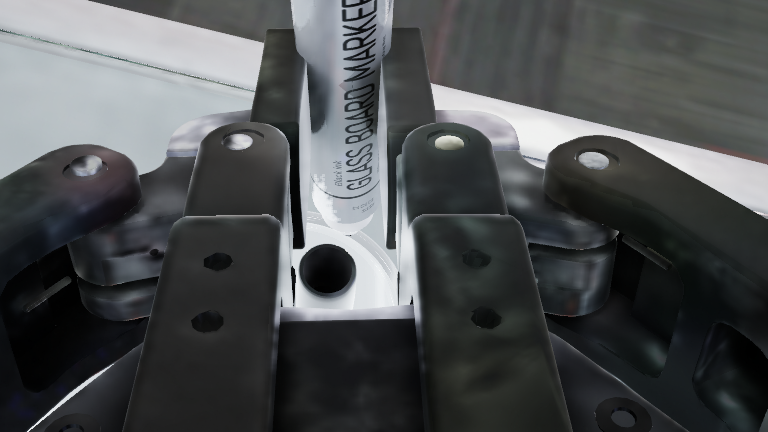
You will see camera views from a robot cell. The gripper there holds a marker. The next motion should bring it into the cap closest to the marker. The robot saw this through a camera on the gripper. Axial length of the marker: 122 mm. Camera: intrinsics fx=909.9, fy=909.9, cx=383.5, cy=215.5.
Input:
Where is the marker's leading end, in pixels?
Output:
(348, 233)
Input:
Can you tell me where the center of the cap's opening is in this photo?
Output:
(327, 270)
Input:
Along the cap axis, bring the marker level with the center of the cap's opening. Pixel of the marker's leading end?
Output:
(342, 271)
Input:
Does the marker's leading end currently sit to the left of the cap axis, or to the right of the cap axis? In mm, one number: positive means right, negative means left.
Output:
+4
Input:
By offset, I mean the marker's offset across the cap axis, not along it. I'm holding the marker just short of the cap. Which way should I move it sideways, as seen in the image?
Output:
Left.
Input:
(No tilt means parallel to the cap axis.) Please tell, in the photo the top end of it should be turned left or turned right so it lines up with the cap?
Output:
right
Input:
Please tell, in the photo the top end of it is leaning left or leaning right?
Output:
left
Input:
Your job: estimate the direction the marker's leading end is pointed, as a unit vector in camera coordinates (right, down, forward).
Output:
[-0.03, 0.40, 0.92]
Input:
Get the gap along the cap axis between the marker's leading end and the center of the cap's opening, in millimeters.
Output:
28
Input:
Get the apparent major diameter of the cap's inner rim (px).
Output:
49
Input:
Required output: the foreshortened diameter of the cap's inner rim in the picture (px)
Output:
46
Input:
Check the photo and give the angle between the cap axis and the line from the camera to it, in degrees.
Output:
20
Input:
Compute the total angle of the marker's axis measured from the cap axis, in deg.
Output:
4
